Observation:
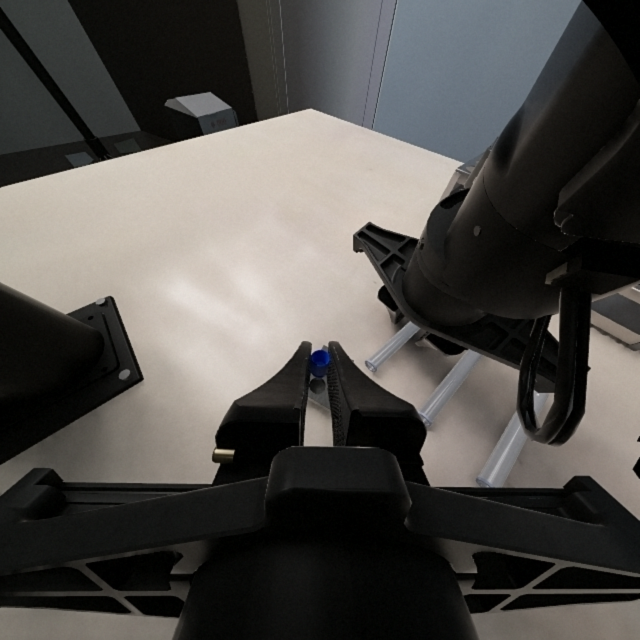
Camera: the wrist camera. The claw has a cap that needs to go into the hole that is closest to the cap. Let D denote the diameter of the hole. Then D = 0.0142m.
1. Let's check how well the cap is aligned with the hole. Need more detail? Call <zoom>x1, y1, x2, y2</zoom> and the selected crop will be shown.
<zoom>260, 320, 360, 420</zoom>
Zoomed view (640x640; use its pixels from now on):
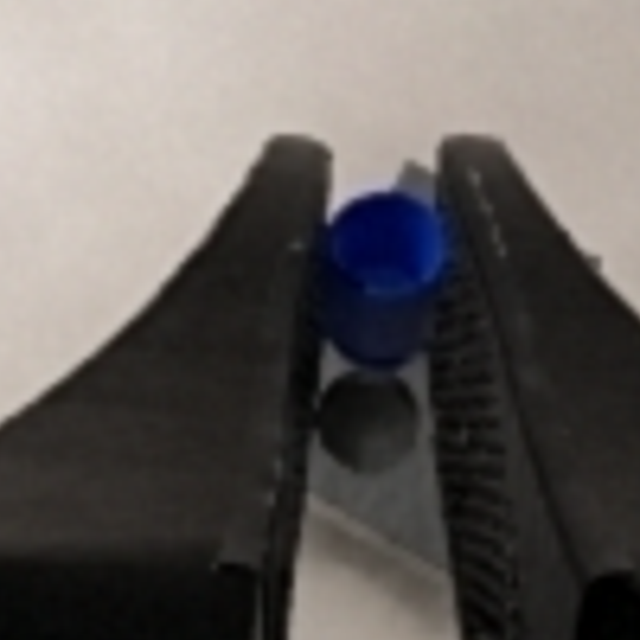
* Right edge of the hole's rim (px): [419, 419]
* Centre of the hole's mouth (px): [367, 418]
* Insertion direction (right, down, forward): [-0.03, 0.51, 0.86]
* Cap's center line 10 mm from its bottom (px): [383, 277]

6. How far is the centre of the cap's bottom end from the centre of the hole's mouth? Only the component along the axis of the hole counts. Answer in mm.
Unclear from nearly end-on: about 43 to 62 mm. A side view would settle it.
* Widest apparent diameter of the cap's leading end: 105 px
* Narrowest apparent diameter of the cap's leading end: 94 px
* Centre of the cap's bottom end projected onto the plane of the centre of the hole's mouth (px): [369, 430]

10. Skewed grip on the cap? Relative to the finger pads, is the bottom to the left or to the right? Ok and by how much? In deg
0.0 degrees
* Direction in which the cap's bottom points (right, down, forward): [-0.05, 0.71, 0.71]

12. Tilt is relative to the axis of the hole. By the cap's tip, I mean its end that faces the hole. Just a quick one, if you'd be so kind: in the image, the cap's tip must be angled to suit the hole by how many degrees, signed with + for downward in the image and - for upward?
-14.3°

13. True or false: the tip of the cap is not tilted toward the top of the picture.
True

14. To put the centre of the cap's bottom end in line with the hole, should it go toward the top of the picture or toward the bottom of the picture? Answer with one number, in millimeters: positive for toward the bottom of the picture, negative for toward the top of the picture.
-2
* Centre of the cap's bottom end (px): [378, 330]
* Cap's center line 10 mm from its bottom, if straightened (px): [381, 301]
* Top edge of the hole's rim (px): [368, 366]
